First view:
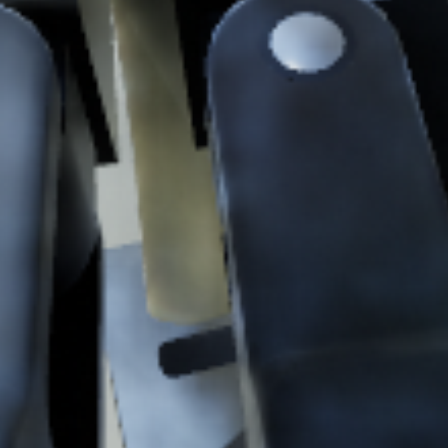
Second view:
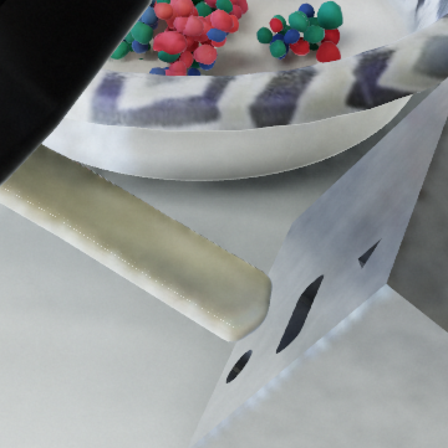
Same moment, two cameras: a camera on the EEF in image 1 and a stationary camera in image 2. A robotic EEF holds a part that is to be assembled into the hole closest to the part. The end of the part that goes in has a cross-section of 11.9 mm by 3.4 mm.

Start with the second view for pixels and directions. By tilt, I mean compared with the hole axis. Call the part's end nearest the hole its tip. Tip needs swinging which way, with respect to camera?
Away from the camera.
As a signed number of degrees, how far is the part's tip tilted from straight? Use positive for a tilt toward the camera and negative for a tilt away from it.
+7°
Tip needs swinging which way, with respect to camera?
Away from the camera.
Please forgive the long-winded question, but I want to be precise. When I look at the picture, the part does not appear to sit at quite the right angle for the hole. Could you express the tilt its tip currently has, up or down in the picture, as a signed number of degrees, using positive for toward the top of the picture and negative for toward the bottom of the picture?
+6°
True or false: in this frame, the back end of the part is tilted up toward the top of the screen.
False
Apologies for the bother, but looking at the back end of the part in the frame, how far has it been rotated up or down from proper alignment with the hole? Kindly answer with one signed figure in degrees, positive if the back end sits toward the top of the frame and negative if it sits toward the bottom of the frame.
-6°
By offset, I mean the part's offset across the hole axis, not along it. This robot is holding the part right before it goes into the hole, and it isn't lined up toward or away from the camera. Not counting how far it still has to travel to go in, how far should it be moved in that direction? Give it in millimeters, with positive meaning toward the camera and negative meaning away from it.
+0.9 mm
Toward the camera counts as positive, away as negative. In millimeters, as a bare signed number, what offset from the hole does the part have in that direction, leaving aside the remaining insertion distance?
-0.9
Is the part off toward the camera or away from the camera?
away from the camera
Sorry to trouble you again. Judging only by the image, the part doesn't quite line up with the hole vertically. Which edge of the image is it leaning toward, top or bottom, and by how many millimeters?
Bottom, 3.3 mm
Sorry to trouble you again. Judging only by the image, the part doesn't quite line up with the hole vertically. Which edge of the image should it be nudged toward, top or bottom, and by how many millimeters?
Top, 3.3 mm
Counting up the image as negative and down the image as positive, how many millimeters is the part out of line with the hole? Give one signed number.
+3.3 mm
